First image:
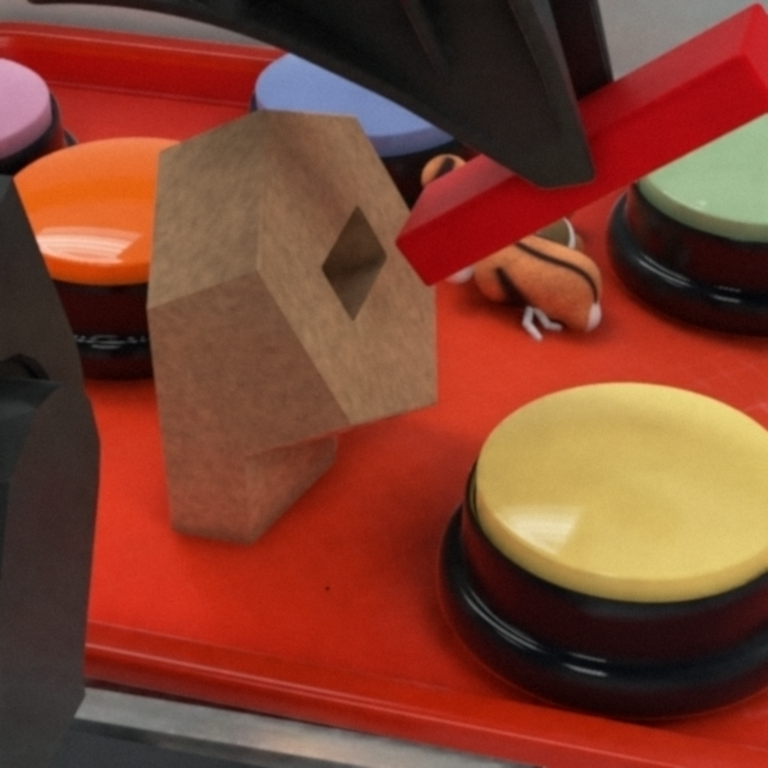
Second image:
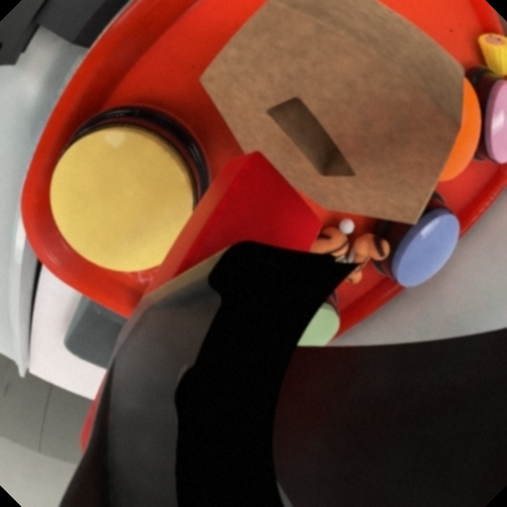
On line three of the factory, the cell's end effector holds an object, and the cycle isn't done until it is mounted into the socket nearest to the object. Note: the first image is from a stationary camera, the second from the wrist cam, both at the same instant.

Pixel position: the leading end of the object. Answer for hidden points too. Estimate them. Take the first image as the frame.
(425, 236)
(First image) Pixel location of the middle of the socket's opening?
(355, 262)
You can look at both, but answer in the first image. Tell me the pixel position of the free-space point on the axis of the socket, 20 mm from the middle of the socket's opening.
(427, 236)
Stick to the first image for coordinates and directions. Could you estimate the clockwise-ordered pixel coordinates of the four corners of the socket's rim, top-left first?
(357, 203), (388, 256), (353, 323), (320, 268)
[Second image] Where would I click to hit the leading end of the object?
(278, 190)
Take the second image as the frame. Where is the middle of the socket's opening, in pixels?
(312, 142)
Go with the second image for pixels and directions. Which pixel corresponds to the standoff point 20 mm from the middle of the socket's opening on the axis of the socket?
(277, 192)
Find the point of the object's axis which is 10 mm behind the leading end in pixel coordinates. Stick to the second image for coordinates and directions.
(261, 220)
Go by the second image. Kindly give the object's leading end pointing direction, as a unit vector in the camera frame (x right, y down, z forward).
[0.48, -0.85, 0.21]
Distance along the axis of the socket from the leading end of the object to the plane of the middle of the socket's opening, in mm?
19.5 mm
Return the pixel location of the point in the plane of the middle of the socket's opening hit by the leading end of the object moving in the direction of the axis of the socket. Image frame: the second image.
(312, 141)
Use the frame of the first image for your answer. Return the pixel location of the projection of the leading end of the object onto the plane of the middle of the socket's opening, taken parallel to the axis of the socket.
(354, 261)
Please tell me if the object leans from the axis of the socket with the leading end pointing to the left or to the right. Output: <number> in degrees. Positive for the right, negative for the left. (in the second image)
-4
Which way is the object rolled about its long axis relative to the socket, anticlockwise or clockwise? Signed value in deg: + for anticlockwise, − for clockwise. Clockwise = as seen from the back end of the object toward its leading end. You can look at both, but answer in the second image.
-1
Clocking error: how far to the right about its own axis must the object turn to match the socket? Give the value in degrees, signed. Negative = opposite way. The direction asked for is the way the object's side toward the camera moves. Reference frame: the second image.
-1
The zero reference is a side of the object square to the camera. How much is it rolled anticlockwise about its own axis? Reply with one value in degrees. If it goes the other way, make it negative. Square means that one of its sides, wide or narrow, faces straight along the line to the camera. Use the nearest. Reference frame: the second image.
-32
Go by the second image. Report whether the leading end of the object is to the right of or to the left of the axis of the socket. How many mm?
0.1 mm right
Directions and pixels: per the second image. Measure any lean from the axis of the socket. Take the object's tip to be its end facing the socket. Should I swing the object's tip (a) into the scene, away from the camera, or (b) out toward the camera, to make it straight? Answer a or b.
b
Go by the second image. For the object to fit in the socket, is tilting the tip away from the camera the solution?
No
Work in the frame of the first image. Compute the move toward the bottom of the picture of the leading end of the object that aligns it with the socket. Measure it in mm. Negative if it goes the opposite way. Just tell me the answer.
0.2
